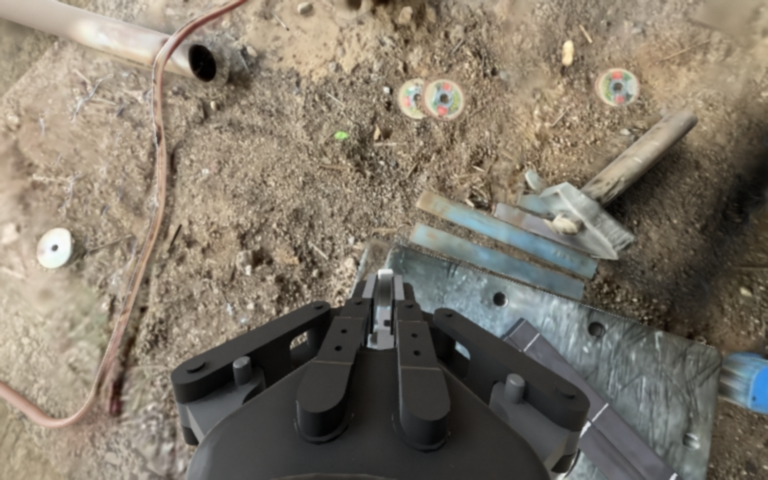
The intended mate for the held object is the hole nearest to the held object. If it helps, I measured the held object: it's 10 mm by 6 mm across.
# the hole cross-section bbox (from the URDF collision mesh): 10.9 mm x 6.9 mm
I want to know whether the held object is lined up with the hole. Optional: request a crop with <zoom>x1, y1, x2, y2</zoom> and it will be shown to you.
<zoom>340, 260, 450, 370</zoom>
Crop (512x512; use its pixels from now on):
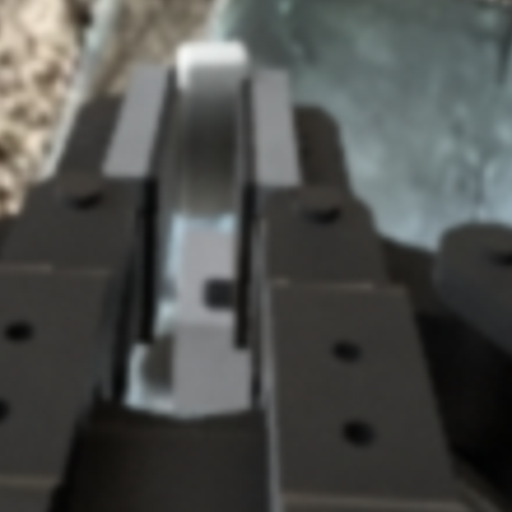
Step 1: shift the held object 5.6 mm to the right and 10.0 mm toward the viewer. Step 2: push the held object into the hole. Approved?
No. That move goes the wrong way. Twist the held object 11.8 degrees clockwise, as seen from its rear end. Shift the held object 5.6 mm to the right and 10.0 mm away from the viewer. Then slide it straight in.
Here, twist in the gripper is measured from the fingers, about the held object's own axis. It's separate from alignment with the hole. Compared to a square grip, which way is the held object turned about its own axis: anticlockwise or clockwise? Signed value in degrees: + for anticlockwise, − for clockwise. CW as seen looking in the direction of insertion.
12.6
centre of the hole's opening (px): [237, 295]
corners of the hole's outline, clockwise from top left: [205, 279], [268, 282], [269, 311], [204, 308]
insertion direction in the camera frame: [-0.04, 0.92, 0.39]
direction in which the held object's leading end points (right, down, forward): [-0.03, 0.92, 0.39]
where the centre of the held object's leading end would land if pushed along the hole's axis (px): [201, 337]
